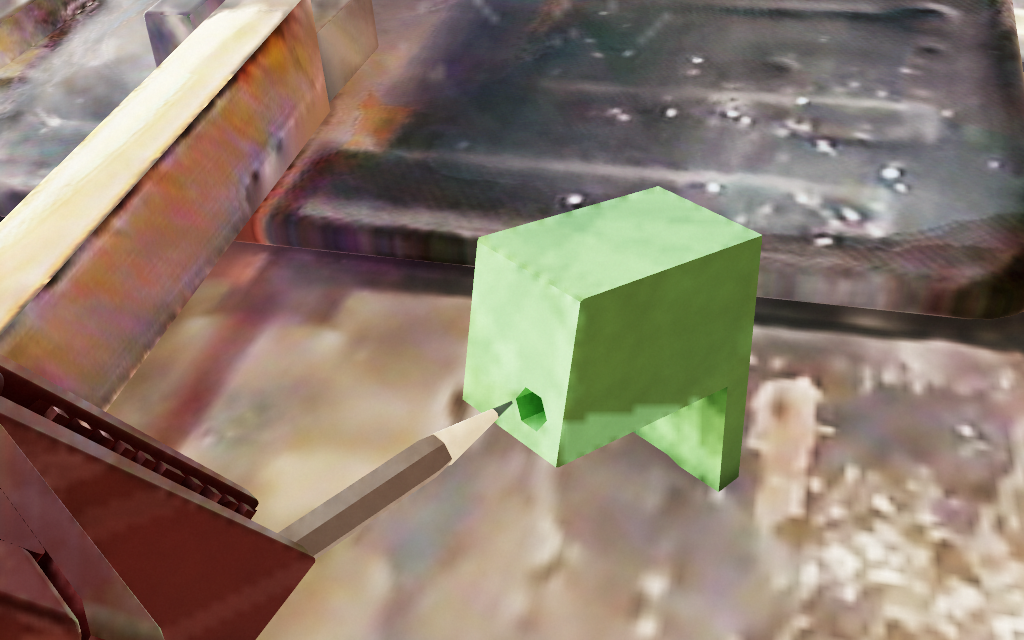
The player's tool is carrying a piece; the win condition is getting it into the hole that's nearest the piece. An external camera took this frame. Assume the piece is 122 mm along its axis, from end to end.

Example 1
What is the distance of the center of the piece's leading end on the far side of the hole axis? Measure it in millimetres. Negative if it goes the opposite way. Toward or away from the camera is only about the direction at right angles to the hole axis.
0.0

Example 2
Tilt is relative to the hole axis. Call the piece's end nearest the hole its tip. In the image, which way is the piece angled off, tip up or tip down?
Tip up

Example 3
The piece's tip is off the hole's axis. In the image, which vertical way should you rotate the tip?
Down

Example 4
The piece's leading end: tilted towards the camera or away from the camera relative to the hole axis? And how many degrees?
11° towards

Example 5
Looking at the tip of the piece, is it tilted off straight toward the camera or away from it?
Toward
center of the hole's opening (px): (531, 409)
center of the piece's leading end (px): (511, 402)
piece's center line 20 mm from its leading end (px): (422, 462)
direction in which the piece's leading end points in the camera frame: [0.75, -0.47, 0.46]
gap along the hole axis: 3.3 mm
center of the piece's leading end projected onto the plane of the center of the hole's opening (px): (525, 396)
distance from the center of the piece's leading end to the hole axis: 2.5 mm
